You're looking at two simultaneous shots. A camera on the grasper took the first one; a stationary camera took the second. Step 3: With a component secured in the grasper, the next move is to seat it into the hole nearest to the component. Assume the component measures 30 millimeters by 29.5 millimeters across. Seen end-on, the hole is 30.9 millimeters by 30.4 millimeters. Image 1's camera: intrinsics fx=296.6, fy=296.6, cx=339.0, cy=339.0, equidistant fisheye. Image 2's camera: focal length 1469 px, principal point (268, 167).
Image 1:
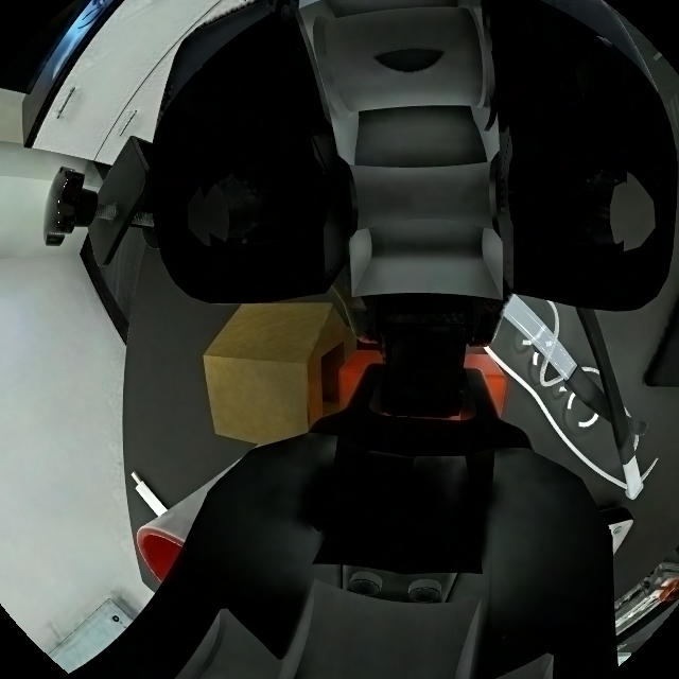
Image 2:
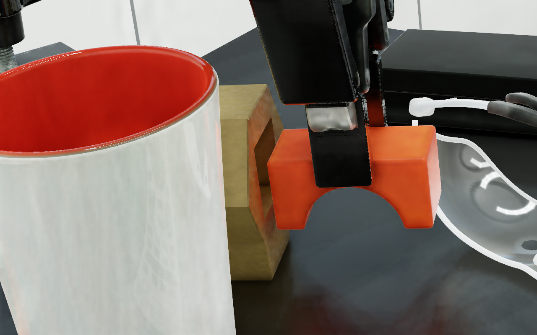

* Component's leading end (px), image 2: (279, 179)
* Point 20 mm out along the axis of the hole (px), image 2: (317, 166)
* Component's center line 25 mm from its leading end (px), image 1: (407, 395)
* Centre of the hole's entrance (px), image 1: (334, 383)
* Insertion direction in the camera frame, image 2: [-0.97, 0.02, 0.26]
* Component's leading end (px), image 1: (348, 391)
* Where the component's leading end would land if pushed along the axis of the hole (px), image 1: (337, 390)
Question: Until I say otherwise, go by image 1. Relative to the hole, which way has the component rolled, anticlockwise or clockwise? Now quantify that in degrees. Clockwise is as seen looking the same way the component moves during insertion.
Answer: Anticlockwise, 1°
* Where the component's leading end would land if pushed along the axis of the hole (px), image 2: (266, 179)
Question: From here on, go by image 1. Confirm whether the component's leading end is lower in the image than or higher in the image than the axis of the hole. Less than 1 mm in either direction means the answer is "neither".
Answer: Lower
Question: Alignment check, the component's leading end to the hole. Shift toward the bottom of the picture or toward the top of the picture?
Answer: Up
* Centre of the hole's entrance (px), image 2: (268, 167)
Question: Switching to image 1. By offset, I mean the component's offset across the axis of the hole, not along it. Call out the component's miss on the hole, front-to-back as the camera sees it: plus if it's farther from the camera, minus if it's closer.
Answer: +4.4 mm
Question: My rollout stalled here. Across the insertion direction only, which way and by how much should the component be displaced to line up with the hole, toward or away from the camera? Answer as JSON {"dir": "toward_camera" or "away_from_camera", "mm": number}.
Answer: {"dir": "toward_camera", "mm": 4.4}
